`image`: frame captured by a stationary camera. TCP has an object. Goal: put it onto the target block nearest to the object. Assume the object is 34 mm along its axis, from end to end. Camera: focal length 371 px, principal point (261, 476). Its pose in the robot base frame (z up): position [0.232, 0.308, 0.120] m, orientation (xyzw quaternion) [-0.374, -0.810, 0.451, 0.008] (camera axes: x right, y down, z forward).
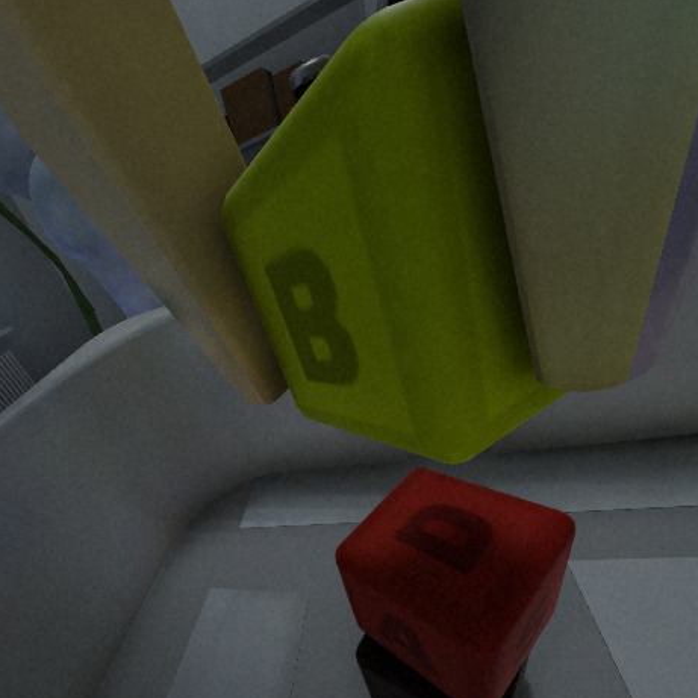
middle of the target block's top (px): (444, 531)
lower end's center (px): (448, 386)
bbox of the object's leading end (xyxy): [302, 329, 676, 480]
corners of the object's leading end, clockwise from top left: (302, 423), (443, 338), (676, 329), (459, 480)
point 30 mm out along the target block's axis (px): (437, 404)
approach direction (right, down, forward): [0.32, 0.74, 0.59]
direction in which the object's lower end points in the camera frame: [0.40, 0.80, 0.44]
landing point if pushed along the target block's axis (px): (453, 535)
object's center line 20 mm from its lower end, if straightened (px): (444, 229)
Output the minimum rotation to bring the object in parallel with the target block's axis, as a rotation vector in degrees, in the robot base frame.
[-10, 2, 0]
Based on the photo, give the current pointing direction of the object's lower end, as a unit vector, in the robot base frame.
[0.04, 0.18, -0.98]
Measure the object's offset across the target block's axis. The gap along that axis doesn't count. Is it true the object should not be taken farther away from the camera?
No
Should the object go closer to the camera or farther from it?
Farther
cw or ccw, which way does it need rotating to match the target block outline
ccw
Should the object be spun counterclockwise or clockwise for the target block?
Counterclockwise
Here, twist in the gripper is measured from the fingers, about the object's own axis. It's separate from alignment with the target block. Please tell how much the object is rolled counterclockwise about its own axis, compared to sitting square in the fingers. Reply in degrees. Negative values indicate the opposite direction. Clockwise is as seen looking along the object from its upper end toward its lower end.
-16.7
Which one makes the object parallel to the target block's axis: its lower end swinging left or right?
left
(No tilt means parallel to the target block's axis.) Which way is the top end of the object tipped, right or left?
It's tipped left.
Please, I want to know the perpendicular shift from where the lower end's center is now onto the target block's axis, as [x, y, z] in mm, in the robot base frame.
[0.1, -1.8, 0.0]
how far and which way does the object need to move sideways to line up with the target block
2 mm left
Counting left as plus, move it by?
2 mm
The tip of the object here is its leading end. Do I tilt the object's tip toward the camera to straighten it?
No.
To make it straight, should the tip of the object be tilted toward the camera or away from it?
The tip should be tilted 7.2° away from the camera.
